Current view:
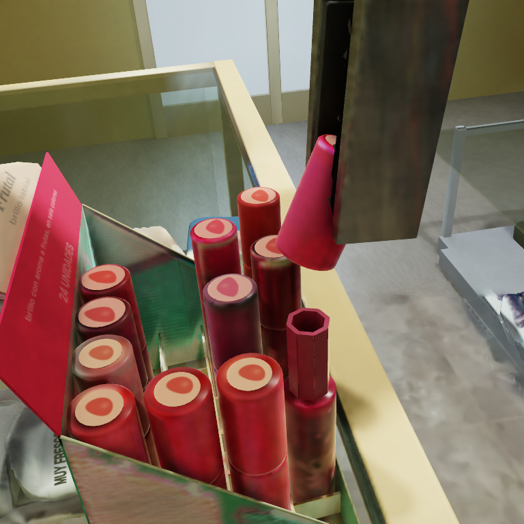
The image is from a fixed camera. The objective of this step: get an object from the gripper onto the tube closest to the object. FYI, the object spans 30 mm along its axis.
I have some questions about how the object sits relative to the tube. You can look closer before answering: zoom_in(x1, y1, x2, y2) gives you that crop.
zoom_in(120, 150, 360, 390)
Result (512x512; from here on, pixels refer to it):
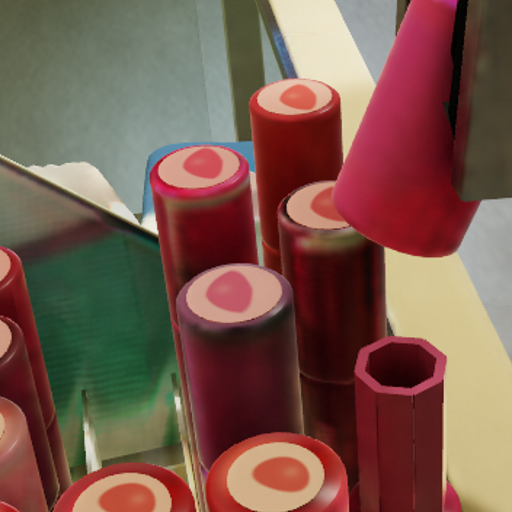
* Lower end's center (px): (394, 220)
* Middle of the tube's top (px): (400, 364)
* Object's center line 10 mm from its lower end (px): (426, 150)
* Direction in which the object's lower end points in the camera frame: [-0.34, 0.83, 0.45]
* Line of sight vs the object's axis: 66°
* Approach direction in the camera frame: [0.06, 0.83, 0.56]
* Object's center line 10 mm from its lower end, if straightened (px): (393, 150)
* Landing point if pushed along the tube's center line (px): (398, 376)

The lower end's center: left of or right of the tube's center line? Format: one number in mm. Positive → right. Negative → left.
-0.3

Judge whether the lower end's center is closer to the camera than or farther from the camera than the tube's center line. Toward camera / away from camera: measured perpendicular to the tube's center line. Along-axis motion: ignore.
Closer

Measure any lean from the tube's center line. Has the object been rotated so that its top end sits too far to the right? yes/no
yes

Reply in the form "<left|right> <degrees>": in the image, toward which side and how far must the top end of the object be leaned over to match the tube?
left 23

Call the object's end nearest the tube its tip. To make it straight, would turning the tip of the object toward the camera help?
No

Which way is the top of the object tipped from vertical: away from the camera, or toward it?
away
